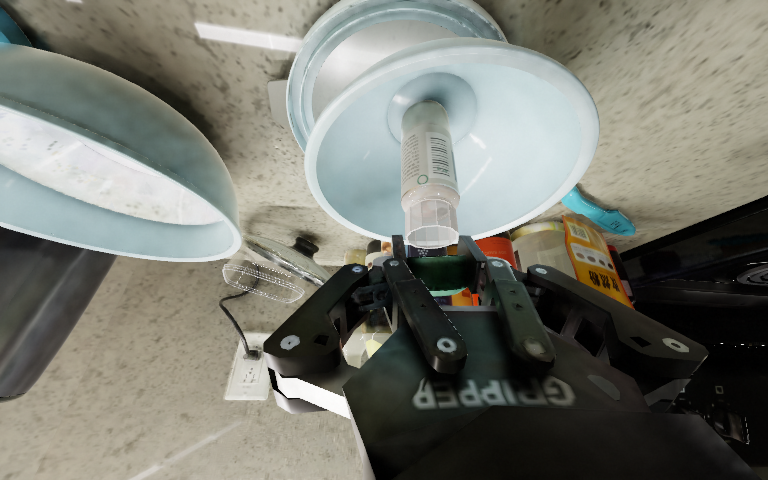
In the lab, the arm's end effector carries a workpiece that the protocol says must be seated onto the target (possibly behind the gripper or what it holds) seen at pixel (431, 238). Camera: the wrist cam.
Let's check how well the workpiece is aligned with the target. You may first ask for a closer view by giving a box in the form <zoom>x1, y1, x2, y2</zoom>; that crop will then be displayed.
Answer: <zoom>360, 190, 480, 310</zoom>
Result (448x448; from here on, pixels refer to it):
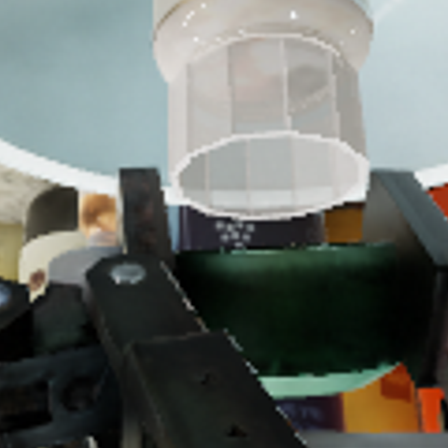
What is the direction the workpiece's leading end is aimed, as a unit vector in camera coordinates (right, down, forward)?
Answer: [-0.06, -1.00, 0.07]
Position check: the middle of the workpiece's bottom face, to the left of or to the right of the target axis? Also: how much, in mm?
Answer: 0 mm
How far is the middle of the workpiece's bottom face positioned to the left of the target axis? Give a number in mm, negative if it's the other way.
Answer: 0
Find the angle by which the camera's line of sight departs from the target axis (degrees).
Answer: 64 degrees
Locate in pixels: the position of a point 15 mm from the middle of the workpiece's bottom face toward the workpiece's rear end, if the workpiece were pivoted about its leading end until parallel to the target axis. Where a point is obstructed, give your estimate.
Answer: x=276, y=331
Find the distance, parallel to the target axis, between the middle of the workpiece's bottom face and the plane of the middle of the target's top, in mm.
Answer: 12 mm
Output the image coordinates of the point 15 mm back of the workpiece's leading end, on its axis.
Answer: x=278, y=334
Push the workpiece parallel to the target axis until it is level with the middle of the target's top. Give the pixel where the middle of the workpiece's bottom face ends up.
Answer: x=266, y=179
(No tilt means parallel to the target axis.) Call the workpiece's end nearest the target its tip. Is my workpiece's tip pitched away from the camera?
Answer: No.
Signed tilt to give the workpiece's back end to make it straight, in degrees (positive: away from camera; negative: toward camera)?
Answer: -22°
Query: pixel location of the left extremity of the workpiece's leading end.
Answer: x=153, y=252
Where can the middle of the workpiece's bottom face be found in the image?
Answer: x=271, y=245
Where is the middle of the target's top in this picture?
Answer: x=267, y=179
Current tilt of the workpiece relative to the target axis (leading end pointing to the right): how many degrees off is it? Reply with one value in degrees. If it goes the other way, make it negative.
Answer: -1
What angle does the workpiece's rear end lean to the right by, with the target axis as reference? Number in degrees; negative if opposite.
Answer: 1
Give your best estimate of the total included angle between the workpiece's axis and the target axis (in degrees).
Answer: 22 degrees
